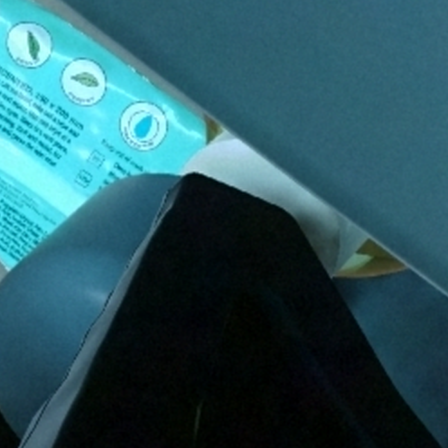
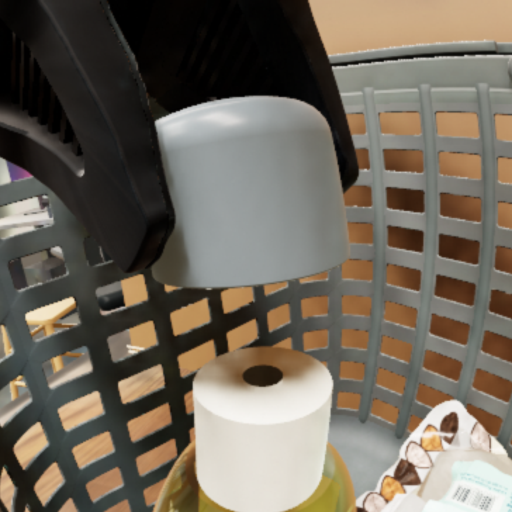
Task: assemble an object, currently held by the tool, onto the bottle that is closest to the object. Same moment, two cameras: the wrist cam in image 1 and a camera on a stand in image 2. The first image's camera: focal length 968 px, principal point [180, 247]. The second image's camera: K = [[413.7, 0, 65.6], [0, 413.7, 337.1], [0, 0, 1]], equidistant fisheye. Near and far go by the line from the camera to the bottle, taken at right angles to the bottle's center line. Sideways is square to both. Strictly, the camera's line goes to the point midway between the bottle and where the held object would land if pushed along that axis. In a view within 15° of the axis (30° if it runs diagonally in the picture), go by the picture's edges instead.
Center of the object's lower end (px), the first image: [181, 293]
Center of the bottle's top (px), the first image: [248, 230]
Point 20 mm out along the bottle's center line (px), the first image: [184, 289]
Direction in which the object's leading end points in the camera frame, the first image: [0.42, -0.46, 0.78]
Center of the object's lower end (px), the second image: [250, 259]
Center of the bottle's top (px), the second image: [263, 375]
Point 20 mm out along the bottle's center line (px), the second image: [259, 273]
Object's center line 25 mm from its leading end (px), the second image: [221, 110]
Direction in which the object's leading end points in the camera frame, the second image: [0.24, 0.92, 0.31]
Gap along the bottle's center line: 22.8 mm
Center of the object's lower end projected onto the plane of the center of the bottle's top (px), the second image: [256, 378]
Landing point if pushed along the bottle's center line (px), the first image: [255, 224]
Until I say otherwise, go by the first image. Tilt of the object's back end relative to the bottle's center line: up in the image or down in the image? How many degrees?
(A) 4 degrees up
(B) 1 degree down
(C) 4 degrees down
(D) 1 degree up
C
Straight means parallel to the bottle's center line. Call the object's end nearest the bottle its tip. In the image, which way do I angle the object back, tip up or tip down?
Tip down
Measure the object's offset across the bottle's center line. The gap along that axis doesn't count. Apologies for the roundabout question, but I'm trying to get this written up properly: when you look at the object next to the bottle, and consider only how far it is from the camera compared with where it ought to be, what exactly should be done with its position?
Move it farther from the camera
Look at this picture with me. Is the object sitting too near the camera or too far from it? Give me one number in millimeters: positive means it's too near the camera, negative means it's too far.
+1.7 mm
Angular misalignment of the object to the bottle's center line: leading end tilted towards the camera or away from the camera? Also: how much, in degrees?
0 degrees
